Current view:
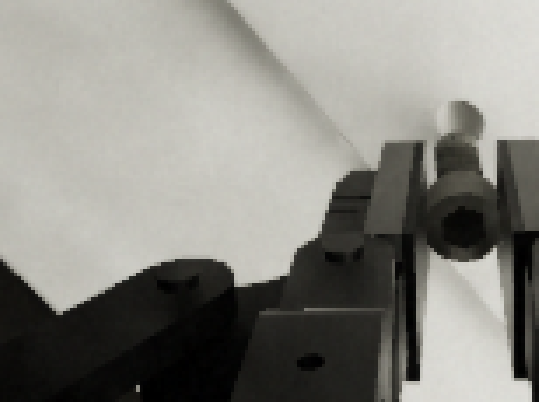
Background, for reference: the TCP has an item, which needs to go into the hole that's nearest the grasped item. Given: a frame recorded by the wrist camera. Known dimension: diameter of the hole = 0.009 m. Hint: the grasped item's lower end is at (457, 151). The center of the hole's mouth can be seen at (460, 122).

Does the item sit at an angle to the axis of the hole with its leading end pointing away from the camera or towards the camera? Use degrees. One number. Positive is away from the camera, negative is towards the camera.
11
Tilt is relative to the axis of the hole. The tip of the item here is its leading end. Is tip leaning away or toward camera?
away
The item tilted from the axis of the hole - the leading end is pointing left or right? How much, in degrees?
11° left
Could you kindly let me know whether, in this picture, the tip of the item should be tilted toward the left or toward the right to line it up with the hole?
The tip should be tilted toward the right.
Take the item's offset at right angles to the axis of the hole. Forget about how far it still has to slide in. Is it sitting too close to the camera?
No
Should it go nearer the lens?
Yes
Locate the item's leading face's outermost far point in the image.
(450, 170)
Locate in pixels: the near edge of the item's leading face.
(464, 131)
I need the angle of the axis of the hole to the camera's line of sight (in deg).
33
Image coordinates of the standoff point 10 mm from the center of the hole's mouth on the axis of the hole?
(449, 150)
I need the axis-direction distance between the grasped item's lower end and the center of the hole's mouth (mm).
5.9
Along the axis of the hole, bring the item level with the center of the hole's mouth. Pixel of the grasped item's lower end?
(463, 134)
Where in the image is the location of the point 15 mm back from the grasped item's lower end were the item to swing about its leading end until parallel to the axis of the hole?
(439, 197)
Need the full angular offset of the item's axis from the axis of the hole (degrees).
15
